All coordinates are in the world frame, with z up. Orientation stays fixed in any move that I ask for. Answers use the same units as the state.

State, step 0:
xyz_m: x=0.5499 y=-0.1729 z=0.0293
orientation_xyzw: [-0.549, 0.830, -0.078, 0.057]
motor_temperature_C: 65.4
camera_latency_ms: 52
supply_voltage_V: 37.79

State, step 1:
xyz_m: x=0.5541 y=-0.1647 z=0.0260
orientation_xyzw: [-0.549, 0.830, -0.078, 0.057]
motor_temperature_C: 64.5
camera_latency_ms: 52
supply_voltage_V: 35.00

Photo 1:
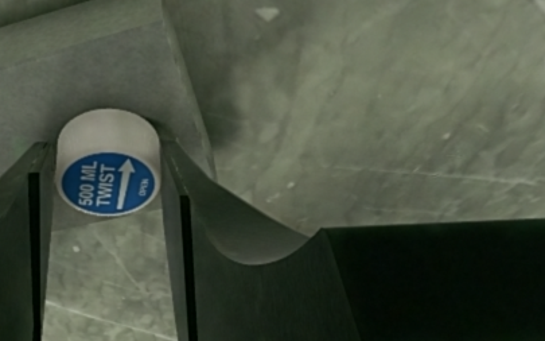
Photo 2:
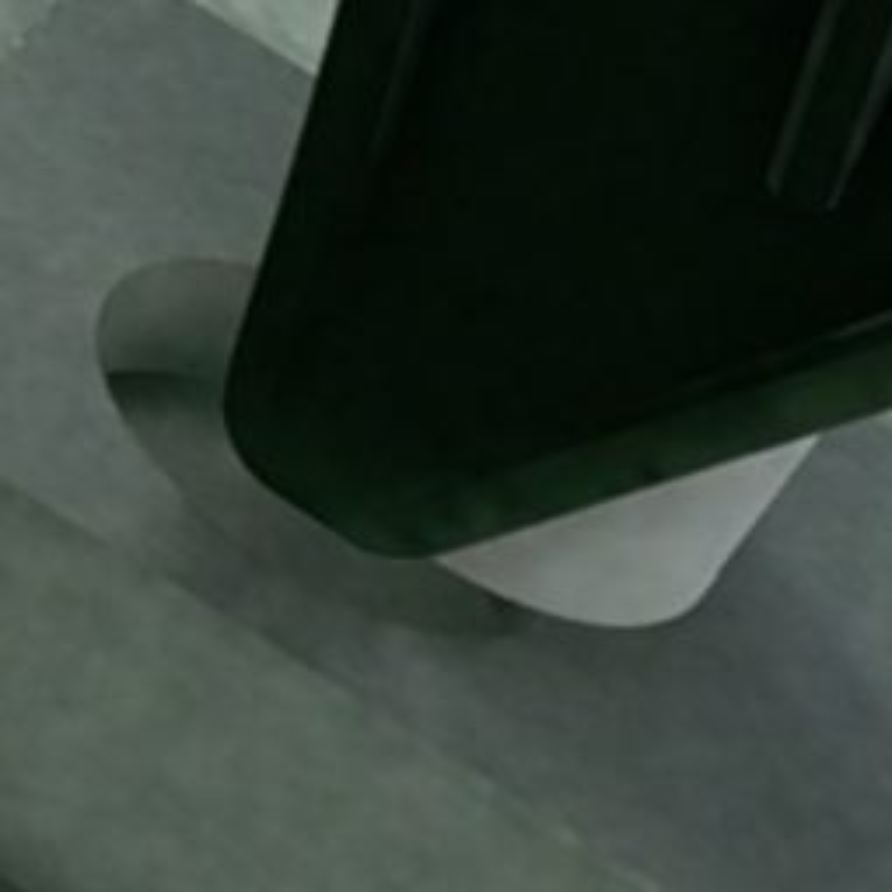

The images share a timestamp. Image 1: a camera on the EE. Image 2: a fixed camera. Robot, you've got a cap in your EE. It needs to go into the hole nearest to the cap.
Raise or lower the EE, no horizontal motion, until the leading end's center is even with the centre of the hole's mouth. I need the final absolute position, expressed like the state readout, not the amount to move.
x=0.5541 y=-0.1647 z=0.0234
